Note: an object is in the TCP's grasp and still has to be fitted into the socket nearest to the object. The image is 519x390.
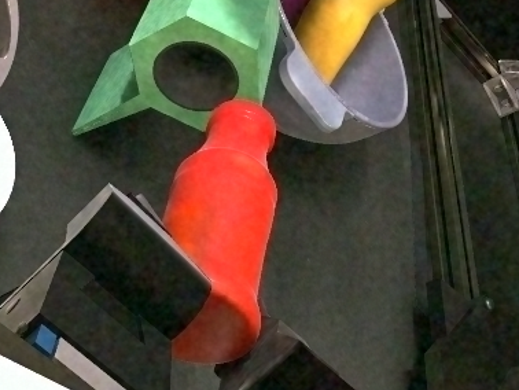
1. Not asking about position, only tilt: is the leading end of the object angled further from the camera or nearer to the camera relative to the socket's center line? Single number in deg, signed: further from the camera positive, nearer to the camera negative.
+4.8
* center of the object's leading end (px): (242, 125)
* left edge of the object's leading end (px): (210, 115)

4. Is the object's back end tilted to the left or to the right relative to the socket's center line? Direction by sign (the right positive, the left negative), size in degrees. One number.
-1.3
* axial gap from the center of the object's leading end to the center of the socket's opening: 19.7 mm
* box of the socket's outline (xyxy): [155, 43, 235, 109]
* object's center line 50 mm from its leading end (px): (210, 242)
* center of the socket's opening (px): (195, 77)
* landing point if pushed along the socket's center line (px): (252, 86)
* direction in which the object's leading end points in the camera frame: [0.23, -0.63, 0.74]
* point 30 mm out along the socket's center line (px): (174, 138)
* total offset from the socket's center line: 19.3 mm
